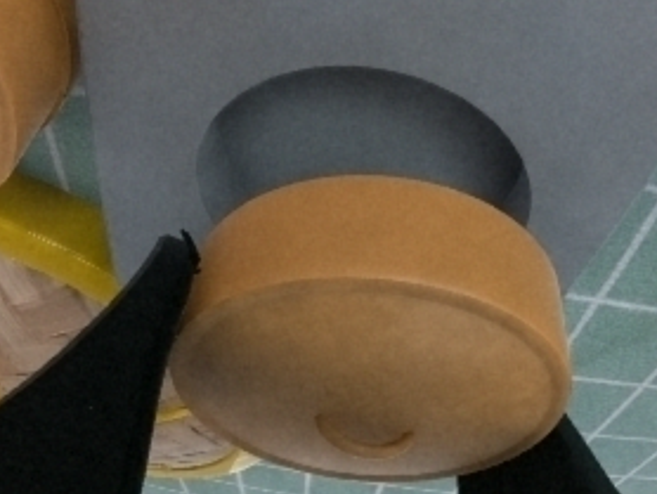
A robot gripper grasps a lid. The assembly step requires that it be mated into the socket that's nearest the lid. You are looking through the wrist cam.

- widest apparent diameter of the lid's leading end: 366 px
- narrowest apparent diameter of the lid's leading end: 227 px
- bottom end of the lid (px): (374, 314)
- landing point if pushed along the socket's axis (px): (387, 218)

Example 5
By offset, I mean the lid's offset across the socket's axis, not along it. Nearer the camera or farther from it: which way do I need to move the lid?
Nearer the camera.

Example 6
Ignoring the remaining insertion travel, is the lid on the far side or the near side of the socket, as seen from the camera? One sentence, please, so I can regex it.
It is on the far side.
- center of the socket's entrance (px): (359, 205)
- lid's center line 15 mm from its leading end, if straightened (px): (364, 394)
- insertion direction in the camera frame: [0.11, -0.75, 0.66]

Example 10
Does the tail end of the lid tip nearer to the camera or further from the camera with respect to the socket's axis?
nearer

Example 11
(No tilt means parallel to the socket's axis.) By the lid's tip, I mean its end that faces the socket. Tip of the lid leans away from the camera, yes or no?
Yes

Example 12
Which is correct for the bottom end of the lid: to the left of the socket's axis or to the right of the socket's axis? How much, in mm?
right, 5 mm

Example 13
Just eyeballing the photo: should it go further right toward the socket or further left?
It should go further left.
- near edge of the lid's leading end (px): (398, 176)

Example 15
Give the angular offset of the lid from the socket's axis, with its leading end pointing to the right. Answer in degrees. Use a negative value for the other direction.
-2

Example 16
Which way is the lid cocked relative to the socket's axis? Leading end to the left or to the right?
left
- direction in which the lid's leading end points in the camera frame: [0.06, -0.70, 0.71]
